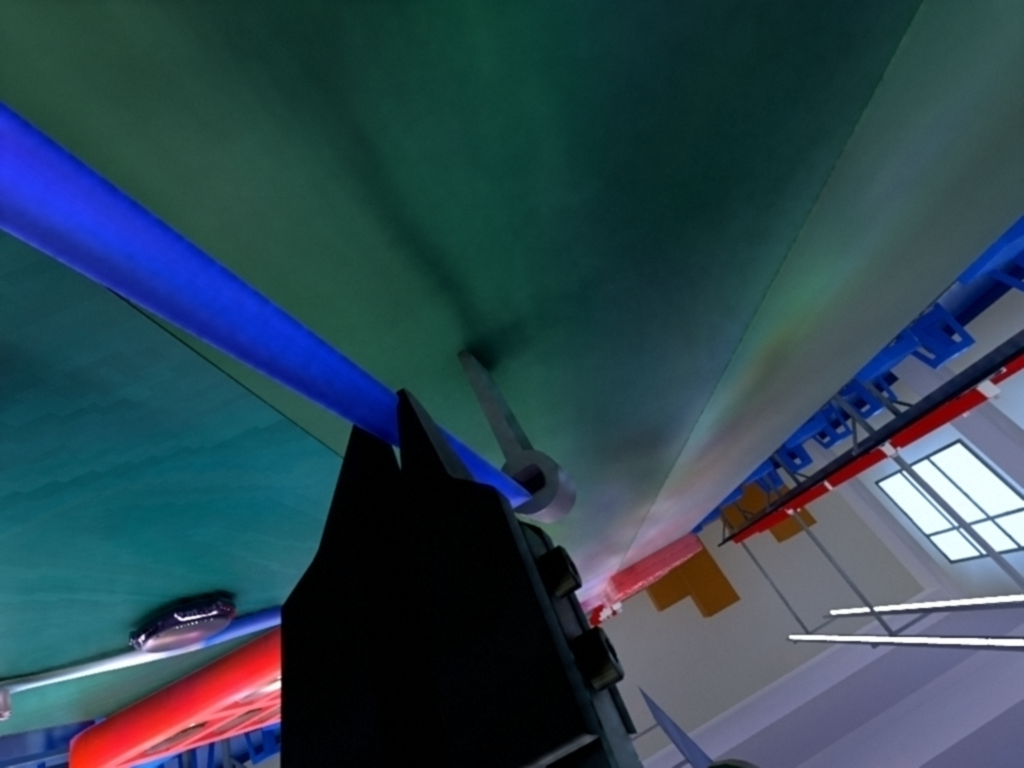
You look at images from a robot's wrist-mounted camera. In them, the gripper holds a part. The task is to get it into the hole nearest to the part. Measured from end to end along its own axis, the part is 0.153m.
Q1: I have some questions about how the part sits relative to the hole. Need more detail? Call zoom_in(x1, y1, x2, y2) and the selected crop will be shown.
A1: zoom_in(440, 420, 580, 560)
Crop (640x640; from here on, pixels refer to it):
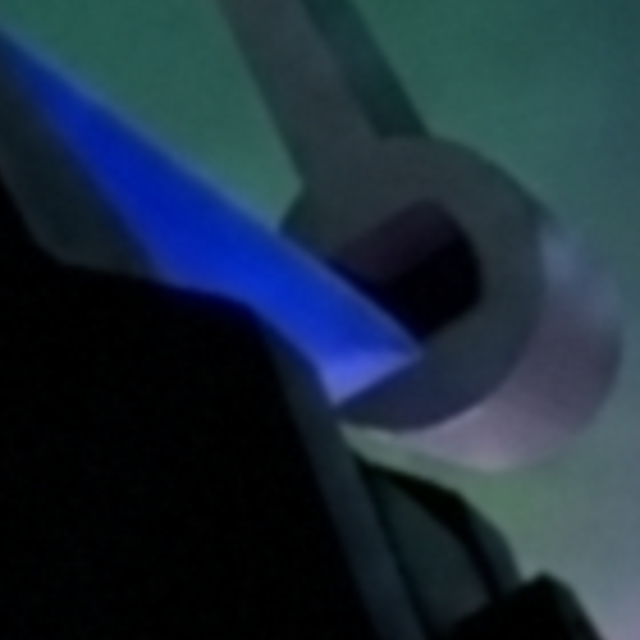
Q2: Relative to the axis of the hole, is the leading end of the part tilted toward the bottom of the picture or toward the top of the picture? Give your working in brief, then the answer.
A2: Leading end at x=374, y=377
30 mm back along its center line: x=220, y=278
If it were straight, that would be at x=213, y=310
The difference has a component of 31.9 px toward the top of the picture
At about 17.02 px/mm, that's 31.9 / 17.02 = 1.9 mm
Its tail end leans asin(1.9 / 30) = 4° that way, so its leading end points toward the bottom of the picture
=> down
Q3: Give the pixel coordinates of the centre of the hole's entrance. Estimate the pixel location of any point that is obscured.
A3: x=400, y=280
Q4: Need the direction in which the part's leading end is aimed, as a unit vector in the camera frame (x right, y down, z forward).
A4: [0.33, 0.42, 0.85]
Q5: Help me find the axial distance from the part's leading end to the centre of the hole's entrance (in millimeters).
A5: 2.4
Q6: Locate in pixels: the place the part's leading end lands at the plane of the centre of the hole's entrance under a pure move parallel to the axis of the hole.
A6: x=385, y=381
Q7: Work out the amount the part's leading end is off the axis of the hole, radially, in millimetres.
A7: 7.4
